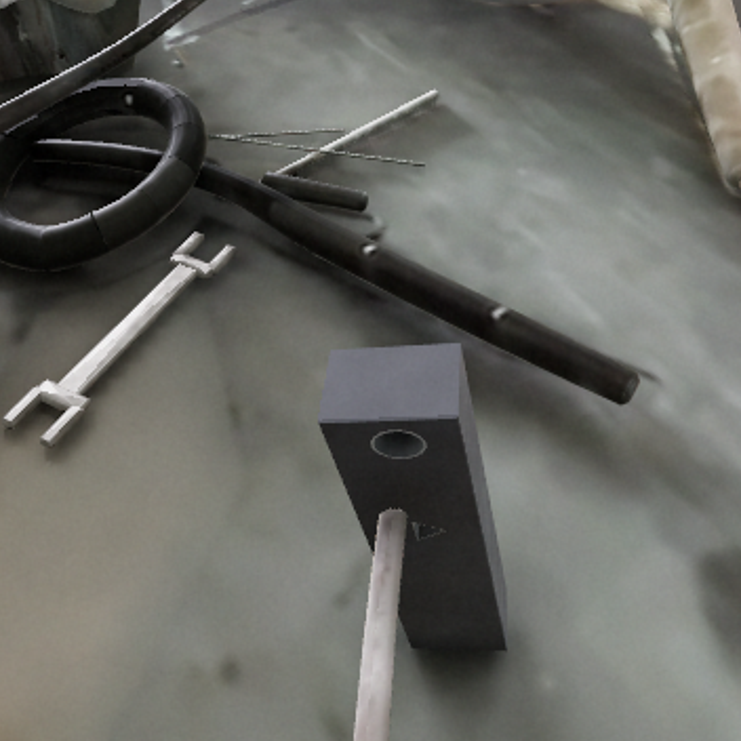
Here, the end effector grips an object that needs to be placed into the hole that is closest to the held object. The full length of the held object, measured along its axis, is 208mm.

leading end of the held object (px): [393, 511]
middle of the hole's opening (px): [398, 444]
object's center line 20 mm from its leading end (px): [382, 627]
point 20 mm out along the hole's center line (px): [388, 552]
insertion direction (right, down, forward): [0.10, -0.69, 0.71]
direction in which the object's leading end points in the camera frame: [0.10, -0.73, 0.68]
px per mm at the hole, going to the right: 5.7
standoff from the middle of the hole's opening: 7.5 mm
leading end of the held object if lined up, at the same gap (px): [395, 482]
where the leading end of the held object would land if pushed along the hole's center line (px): [397, 474]
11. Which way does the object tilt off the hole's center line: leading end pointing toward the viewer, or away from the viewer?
toward
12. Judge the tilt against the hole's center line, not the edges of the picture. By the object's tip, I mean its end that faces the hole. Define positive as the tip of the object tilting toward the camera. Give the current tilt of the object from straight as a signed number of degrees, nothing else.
3
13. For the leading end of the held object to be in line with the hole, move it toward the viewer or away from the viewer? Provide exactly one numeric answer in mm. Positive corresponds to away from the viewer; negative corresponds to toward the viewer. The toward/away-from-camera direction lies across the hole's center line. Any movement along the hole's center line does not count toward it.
-9.6
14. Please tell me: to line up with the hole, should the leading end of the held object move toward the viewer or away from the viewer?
toward
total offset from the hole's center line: 9.6 mm
